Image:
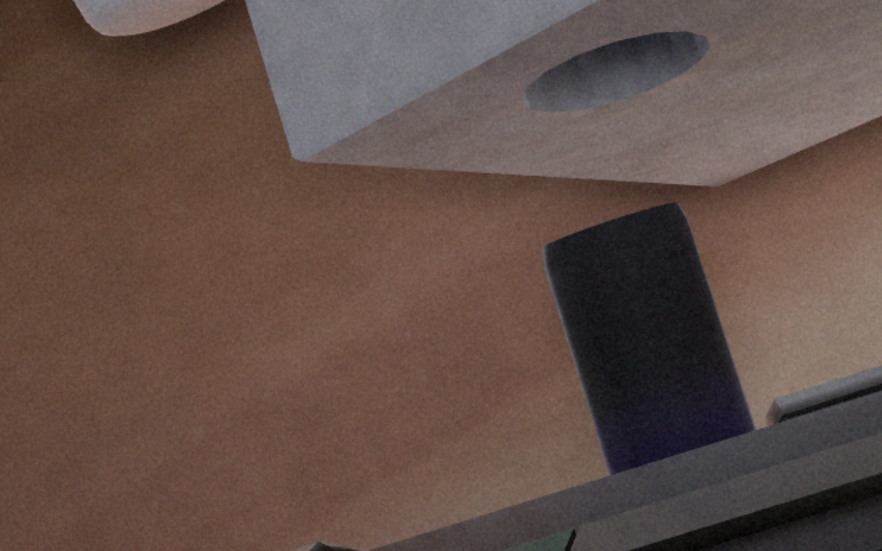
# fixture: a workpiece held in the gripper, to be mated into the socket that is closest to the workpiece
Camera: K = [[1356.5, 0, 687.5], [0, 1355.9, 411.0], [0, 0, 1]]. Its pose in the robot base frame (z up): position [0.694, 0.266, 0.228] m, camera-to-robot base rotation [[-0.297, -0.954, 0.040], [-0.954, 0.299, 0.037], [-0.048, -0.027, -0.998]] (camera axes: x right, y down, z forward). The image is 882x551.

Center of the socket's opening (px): (616, 73)
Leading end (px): (610, 225)
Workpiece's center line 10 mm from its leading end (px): (645, 328)
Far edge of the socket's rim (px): (622, 99)
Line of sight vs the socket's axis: 73°
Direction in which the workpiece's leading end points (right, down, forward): [-0.32, -0.95, -0.08]
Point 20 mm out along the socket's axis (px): (680, 279)
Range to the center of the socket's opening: 12.9 cm
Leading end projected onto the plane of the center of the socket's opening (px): (567, 88)
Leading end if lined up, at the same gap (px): (659, 210)
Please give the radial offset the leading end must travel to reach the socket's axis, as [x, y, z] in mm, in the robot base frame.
[0.0, -4.7, -0.3]
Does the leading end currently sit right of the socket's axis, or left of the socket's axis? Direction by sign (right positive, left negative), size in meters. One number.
-0.0047
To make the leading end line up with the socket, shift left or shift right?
Right
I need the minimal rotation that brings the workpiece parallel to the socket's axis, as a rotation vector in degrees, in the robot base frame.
[0, 7, -1]
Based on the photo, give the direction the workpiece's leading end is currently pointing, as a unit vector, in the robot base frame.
[0.99, 0.02, 0.12]
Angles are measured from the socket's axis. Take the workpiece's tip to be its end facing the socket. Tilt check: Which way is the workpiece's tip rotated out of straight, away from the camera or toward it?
The tip is rotated 7° toward the camera.
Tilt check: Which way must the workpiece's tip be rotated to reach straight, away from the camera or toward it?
The tip must be rotated 7° away from the camera.
